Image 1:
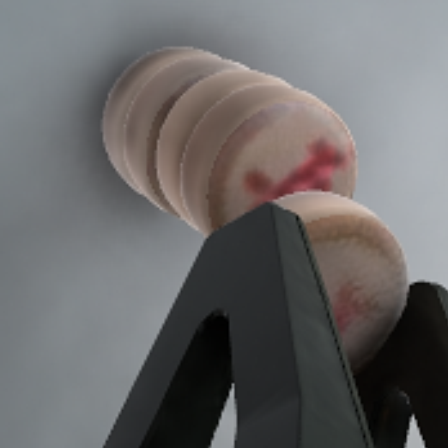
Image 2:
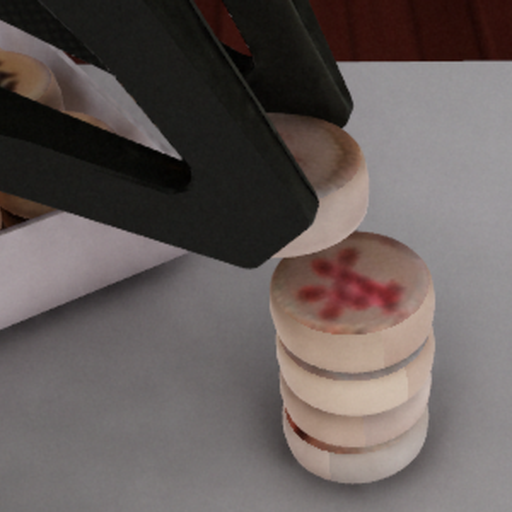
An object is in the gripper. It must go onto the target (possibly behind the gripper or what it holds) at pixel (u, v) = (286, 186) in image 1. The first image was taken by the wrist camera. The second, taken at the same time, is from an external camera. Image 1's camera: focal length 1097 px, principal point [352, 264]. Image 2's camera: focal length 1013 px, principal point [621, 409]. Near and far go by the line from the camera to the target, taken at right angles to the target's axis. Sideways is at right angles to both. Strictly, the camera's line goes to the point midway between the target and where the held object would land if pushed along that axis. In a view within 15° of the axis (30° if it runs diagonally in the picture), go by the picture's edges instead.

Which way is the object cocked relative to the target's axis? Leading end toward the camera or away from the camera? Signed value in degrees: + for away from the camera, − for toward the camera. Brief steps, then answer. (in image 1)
Leading end at [295, 277]
10 mm back along its center line: [329, 307]
If it were straight, that would be at [332, 307]
The difference has a component of 3.0 px toward the camera
At about 5.77 px/mm, that's 3.0 / 5.77 = 0.5 mm
Its back end leans asin(0.5 / 10) = 3° that way, so its leading end points away from the camera
Final answer: 3
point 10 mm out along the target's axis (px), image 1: [322, 209]
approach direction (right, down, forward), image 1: [-0.53, -0.37, 0.76]
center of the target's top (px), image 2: [351, 277]
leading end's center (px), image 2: [281, 210]
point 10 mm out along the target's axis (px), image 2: [347, 230]
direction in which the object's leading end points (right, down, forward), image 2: [-0.11, 0.69, 0.72]
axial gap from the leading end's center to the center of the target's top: 12.4 mm
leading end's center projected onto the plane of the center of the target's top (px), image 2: [290, 270]
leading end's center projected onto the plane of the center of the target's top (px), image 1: [253, 245]
